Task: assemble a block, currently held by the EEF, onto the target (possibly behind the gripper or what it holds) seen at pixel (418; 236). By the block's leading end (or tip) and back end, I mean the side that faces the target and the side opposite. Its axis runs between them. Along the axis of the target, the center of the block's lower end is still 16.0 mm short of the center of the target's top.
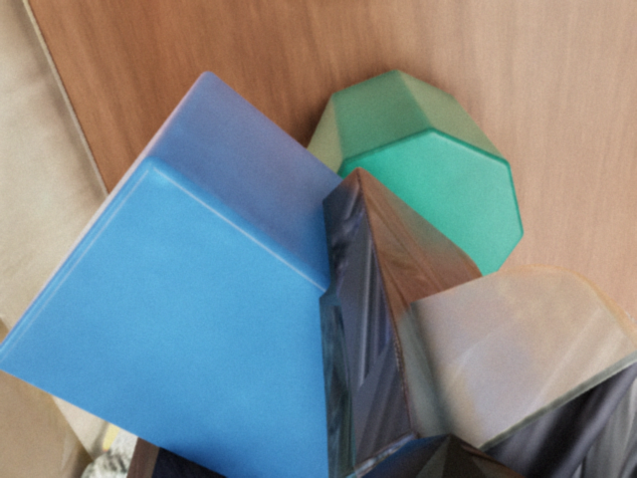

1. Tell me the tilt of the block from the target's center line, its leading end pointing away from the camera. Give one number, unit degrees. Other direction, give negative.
0
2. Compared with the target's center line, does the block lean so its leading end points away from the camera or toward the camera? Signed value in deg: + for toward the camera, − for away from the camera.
0
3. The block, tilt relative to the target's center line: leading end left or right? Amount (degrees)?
0°
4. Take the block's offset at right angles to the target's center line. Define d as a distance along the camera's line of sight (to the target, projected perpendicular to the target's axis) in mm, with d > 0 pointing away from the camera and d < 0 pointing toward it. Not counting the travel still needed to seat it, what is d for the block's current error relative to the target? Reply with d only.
-8
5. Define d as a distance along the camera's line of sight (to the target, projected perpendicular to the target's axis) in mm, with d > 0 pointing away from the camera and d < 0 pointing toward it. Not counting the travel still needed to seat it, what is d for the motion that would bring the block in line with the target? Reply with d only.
8
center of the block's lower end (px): (312, 269)
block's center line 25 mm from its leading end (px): (315, 396)
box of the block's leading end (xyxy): [89, 65, 508, 406]
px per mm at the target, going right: 5.5
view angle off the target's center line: 34°
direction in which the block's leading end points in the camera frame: [-0.02, -0.52, 0.85]
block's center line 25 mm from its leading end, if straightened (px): (317, 397)
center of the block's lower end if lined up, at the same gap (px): (437, 288)
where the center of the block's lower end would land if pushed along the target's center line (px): (310, 218)
